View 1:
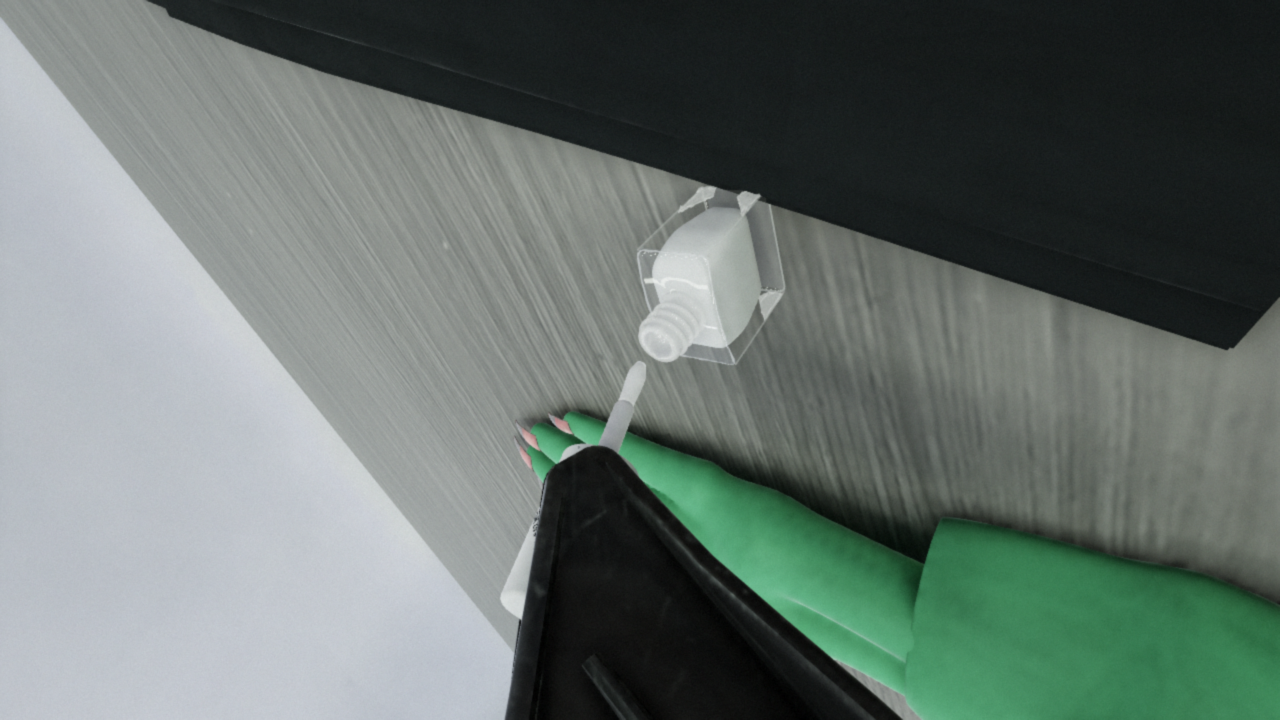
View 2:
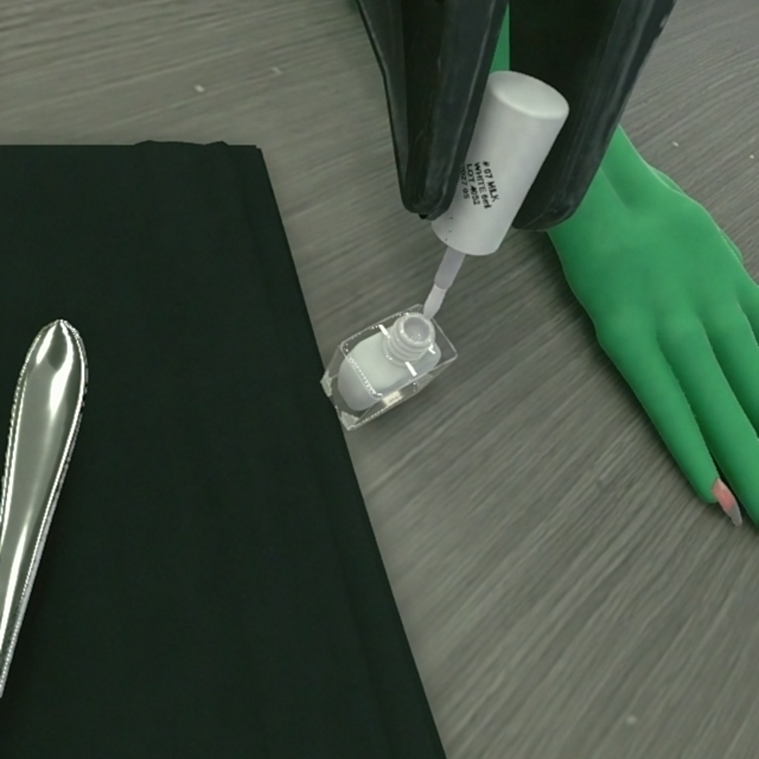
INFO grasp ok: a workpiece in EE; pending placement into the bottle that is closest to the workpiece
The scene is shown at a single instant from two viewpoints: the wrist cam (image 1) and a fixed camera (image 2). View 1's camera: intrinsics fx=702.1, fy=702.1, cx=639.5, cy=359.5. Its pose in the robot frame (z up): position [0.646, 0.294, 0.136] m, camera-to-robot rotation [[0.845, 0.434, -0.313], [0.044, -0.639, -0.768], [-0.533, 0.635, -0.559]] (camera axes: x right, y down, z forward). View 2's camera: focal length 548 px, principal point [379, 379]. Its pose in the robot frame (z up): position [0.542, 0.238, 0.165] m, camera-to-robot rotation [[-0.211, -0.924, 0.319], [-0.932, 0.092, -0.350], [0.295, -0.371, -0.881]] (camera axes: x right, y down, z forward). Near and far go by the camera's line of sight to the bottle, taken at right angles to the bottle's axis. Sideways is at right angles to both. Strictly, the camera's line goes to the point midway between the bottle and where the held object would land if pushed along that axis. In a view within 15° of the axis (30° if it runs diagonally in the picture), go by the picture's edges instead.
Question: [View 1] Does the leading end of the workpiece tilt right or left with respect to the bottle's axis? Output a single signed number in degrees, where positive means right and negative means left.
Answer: -15
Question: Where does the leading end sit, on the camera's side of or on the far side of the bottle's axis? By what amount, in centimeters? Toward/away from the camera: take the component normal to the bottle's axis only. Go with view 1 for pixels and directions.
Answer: far side, 0.02 cm
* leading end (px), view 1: [641, 364]
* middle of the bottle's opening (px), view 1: [656, 345]
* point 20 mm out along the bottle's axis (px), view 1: [606, 405]
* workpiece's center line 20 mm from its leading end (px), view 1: [612, 438]
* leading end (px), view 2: [427, 317]
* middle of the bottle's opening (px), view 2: [417, 328]
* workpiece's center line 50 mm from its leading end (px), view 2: [510, 132]
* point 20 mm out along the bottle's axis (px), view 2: [447, 290]
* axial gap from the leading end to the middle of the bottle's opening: 0.65 cm
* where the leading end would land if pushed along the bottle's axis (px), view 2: [417, 328]
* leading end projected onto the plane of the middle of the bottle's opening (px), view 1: [656, 346]
